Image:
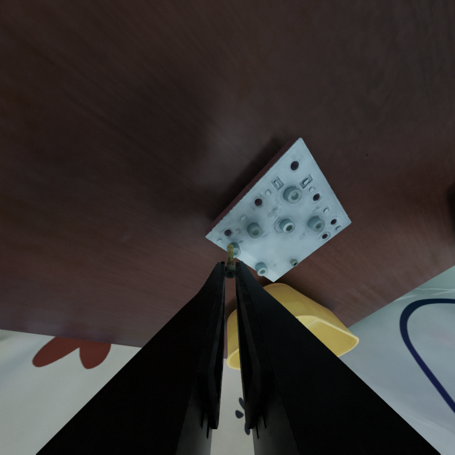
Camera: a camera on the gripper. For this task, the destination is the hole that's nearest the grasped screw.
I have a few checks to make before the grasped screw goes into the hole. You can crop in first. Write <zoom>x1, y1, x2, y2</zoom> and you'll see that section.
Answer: <zoom>180, 180, 280, 280</zoom>
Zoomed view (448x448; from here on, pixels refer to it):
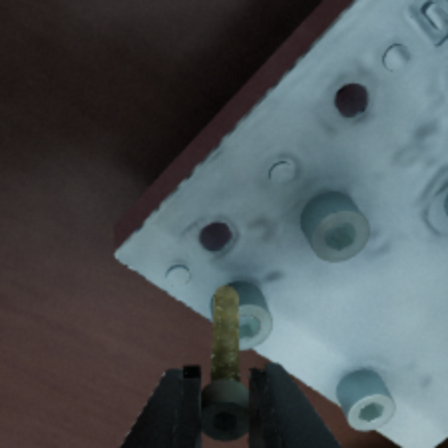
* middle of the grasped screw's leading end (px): [226, 292]
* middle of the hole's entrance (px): [215, 236]
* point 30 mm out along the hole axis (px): [243, 328]
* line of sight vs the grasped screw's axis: 33 deg
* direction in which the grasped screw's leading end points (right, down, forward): [0.02, -0.44, 0.90]
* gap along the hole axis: 10.4 mm
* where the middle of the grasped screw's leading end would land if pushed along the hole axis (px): [218, 264]
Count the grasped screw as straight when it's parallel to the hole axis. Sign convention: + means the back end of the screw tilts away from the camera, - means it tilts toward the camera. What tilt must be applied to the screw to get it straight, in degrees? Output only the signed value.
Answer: +5
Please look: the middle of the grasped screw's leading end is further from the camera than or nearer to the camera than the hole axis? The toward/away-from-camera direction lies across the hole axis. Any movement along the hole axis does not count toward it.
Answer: further
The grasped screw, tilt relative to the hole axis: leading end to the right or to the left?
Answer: right
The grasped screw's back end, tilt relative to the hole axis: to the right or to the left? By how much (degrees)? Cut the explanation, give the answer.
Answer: 9 deg left
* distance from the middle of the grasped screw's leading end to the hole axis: 7.0 mm
